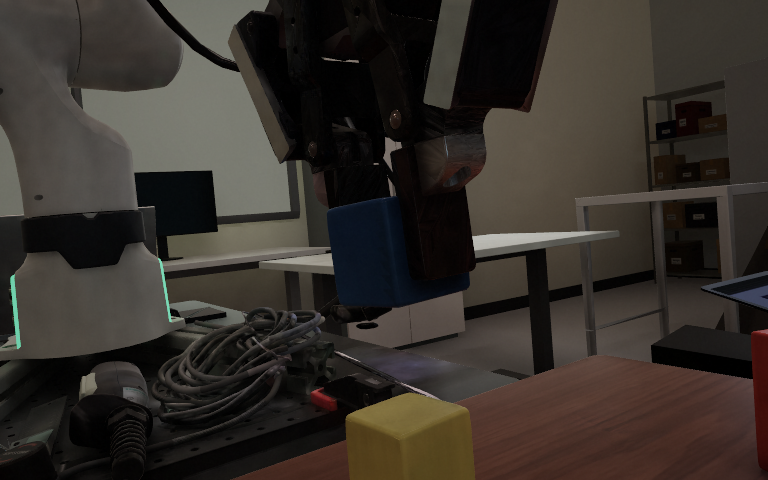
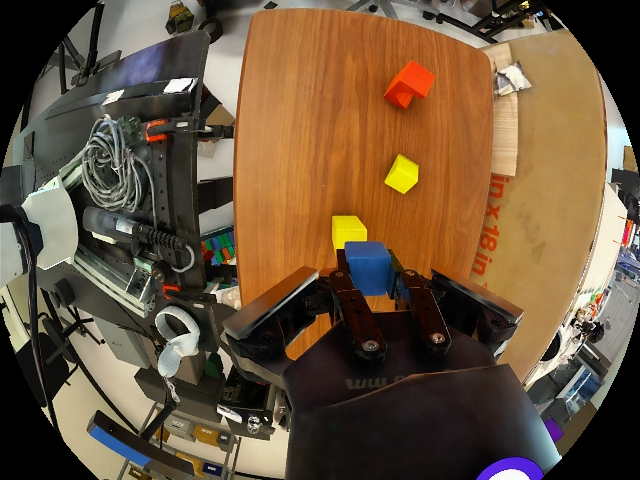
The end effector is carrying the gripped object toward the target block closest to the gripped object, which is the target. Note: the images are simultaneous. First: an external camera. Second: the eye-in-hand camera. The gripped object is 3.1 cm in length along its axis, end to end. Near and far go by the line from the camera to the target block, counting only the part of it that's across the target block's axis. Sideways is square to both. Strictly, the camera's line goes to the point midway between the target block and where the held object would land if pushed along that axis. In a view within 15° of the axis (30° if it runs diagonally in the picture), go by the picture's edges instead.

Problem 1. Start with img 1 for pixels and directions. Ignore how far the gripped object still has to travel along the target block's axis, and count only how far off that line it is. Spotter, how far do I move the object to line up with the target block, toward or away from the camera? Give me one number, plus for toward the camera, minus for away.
-2 mm
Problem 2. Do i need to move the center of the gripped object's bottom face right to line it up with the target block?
No
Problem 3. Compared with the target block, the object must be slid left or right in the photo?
Left
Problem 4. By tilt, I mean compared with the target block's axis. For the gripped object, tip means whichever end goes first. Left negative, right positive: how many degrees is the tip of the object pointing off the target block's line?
4°
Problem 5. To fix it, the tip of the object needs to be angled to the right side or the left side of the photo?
It needs to be angled to the left side.
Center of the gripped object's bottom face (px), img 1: (404, 297)
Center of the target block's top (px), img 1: (406, 410)
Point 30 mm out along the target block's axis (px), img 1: (398, 316)
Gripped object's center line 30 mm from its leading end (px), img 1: (390, 201)
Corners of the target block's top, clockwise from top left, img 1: (341, 413), (409, 390), (472, 406), (402, 435)
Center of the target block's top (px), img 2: (351, 244)
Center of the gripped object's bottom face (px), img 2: (361, 258)
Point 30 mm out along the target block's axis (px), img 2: (356, 256)
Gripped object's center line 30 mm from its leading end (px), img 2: (367, 277)
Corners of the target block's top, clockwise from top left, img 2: (336, 229), (367, 229), (365, 258), (335, 258)
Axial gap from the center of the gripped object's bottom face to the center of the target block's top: 36 mm
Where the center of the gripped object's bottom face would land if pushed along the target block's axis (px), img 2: (354, 243)
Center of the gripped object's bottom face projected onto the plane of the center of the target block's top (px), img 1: (413, 411)
